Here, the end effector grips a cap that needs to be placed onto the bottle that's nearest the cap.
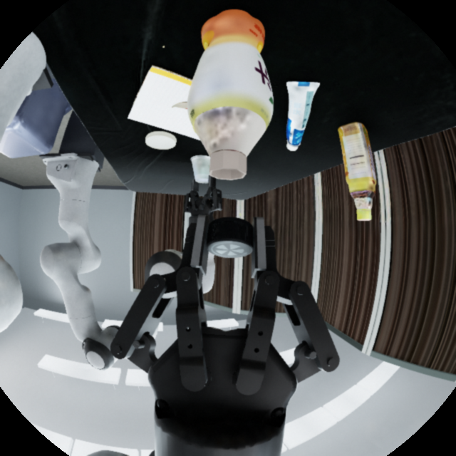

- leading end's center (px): (230, 229)
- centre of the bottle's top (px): (227, 174)
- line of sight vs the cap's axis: 61°
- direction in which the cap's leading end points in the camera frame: [0.05, -0.87, 0.49]
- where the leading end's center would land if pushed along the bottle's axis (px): (232, 178)
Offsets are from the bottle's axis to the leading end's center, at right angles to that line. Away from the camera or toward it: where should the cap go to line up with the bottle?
Toward it
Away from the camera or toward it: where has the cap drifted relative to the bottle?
Away from it
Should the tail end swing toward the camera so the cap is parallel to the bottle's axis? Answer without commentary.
no
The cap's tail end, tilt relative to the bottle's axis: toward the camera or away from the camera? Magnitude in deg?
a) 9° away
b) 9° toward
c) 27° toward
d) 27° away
c
